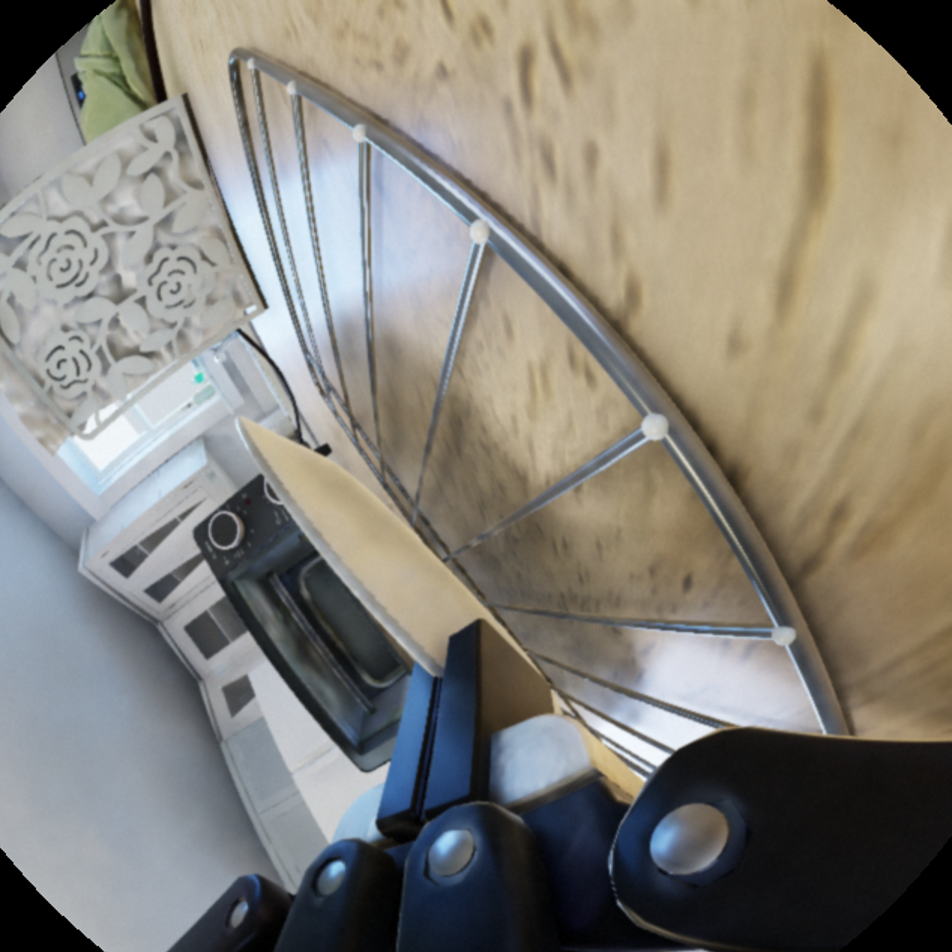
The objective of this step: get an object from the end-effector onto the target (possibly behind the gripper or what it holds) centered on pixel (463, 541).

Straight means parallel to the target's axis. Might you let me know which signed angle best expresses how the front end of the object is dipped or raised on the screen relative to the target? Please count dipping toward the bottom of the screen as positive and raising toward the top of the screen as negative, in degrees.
-6°
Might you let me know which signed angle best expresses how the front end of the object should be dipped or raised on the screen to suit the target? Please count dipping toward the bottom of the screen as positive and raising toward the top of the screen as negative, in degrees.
+6°
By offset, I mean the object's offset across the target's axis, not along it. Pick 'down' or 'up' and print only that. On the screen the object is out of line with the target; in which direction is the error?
down
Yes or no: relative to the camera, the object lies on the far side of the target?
Yes
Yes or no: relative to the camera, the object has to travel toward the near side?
Yes
